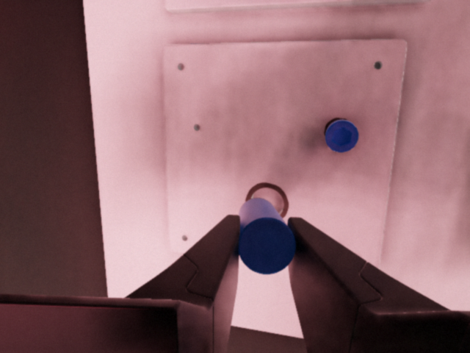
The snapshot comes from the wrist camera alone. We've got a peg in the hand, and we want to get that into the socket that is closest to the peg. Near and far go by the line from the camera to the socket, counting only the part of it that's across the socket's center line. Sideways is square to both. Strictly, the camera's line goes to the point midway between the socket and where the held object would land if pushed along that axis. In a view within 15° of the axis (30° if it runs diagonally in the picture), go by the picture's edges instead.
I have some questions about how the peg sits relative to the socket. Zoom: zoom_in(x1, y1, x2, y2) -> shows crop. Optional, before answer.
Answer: zoom_in(170, 140, 360, 330)
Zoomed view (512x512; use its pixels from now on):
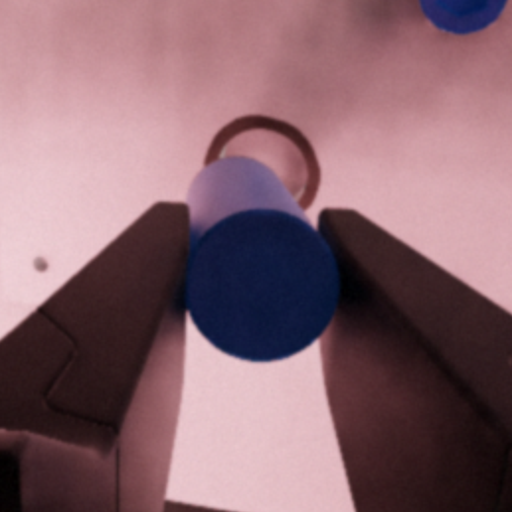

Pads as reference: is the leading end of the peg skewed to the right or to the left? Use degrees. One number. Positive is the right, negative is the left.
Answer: 1

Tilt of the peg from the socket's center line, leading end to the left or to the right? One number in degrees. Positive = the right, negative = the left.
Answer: -7

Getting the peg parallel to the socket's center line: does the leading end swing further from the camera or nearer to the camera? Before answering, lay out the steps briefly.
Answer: Leading end at x=236, y=206
30 mm back along its center line: x=248, y=246
If it were straight, that would be at x=193, y=286
The difference has a component of 57.2 px nearer to the camera
At about 7.28 px/mm, that's 57.2 / 7.28 = 7.9 mm
Its tail end leans asin(7.9 / 30) = 15° that way, so its leading end points further from the camera
Answer: Nearer

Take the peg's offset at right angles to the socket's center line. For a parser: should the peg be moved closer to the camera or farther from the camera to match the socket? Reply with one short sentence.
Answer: It should be moved farther from the camera.

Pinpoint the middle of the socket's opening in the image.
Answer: x=261, y=173

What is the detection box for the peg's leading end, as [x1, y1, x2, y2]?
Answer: [185, 155, 287, 256]

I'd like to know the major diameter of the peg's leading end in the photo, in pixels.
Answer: 102 px

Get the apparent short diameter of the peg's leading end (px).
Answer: 100 px

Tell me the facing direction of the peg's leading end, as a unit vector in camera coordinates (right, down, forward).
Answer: [0.02, -0.05, 1.00]

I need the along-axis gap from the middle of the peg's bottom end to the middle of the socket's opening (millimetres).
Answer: 28.2 mm

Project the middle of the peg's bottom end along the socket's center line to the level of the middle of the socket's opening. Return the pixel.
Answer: x=263, y=155

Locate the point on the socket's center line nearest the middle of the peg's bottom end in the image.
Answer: x=234, y=226
